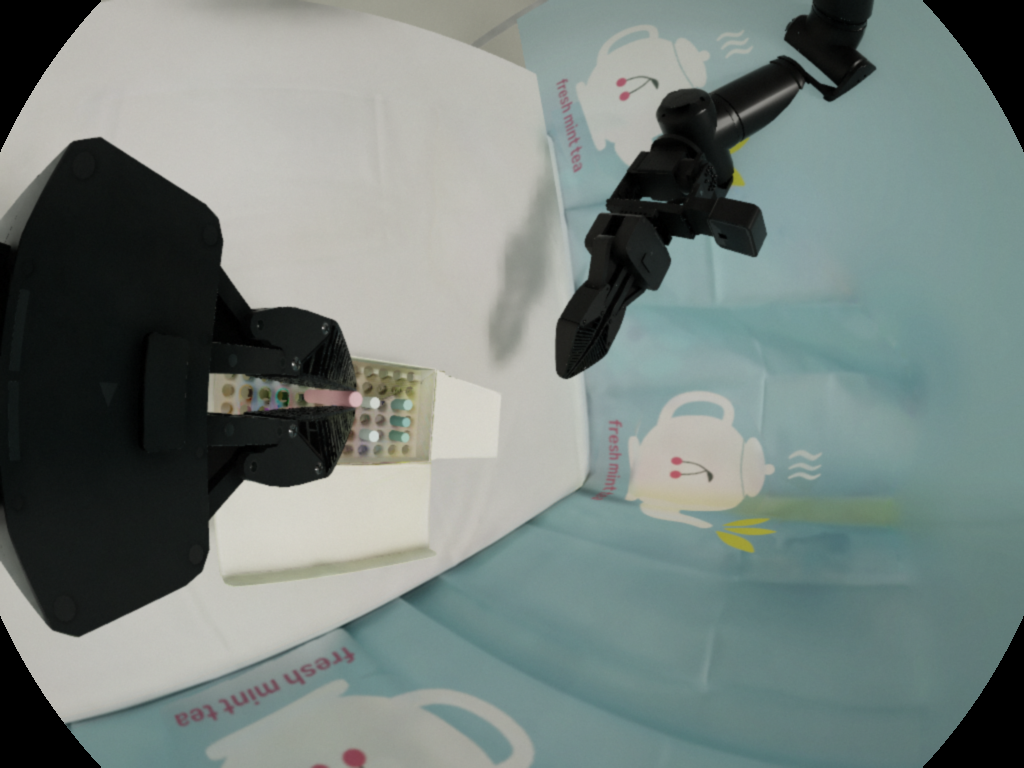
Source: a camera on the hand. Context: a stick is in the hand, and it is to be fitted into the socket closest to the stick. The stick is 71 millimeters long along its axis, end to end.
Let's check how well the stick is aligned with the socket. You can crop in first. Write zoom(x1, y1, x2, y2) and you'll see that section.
zoom(250, 340, 350, 440)
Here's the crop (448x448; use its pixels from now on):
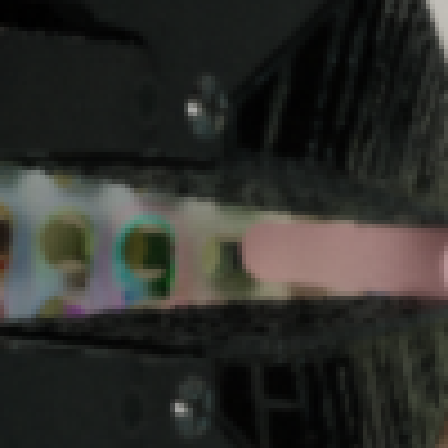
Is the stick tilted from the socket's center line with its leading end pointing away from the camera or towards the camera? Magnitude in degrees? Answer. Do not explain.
1.9 degrees towards
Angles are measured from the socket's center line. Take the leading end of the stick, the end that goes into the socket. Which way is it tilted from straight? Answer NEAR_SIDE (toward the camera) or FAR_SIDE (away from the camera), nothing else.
NEAR_SIDE
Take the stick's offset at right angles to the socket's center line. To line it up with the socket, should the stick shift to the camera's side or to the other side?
the other side
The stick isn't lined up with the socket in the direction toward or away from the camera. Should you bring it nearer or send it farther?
Farther
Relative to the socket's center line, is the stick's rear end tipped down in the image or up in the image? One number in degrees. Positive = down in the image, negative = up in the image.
-0.4
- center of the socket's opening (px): (227, 258)
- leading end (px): (267, 251)
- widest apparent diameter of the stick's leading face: 60 px
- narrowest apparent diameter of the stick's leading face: 53 px
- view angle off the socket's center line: 16.3 degrees
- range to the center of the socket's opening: 29.1 cm
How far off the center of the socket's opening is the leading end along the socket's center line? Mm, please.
Unclear at this size: probably 14 to 44 mm. A closer look would help.
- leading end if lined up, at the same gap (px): (282, 265)
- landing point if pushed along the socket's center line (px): (213, 245)
